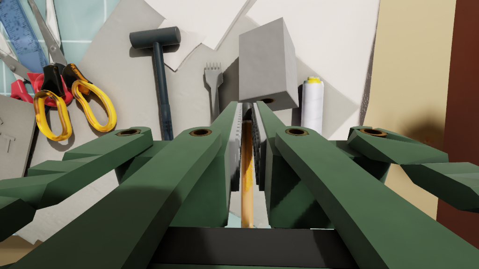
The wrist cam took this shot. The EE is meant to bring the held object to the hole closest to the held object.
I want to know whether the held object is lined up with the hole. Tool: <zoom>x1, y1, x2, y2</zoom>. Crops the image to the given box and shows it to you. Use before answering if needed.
<zoom>210, 60, 310, 160</zoom>
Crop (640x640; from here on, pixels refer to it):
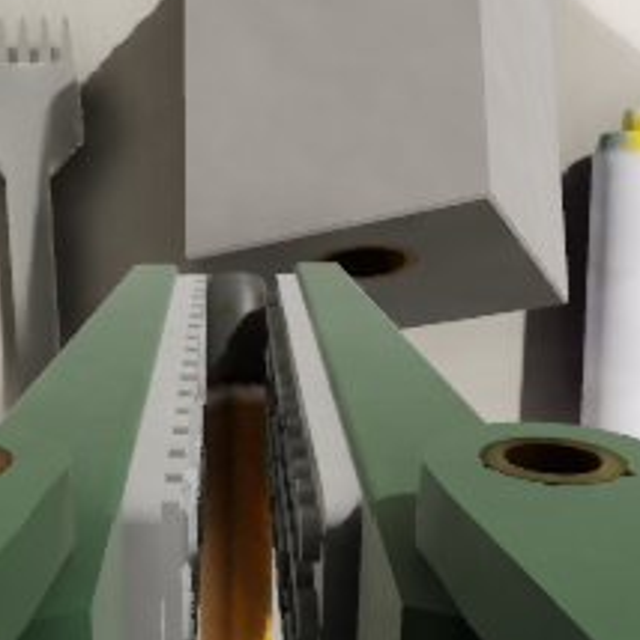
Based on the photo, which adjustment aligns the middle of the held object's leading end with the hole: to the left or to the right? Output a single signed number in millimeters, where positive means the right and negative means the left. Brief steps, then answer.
Leading end at (235, 281), hole at (363, 263)
Gap along the axis ≈ 7.2 mm
Pushed straight in, it lands at (234, 222)
Its miss has a component of 127.3 px to the left
Scale that way ≈ 8.26 px/mm
Offset = 127.3 / 8.26 = 15.4 mm
So: 15.4
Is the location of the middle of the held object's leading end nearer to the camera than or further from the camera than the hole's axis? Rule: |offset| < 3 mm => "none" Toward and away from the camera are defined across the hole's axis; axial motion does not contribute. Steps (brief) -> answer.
Leading end at (235, 281), hole at (363, 263)
Gap along the axis ≈ 7.2 mm
Pushed straight in, it lands at (234, 222)
Its miss has a component of 46.8 px nearer to the camera
Scale that way ≈ 3.09 px/mm
Offset = 46.8 / 3.09 = 15.1 mm
So: Nearer
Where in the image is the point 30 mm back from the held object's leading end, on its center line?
(235, 539)
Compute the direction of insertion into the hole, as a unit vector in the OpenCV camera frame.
[0.00, -0.98, 0.18]
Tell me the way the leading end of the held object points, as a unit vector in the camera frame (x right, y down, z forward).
[0.01, -0.98, 0.18]
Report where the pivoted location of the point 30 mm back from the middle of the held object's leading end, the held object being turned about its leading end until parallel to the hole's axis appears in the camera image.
(238, 539)
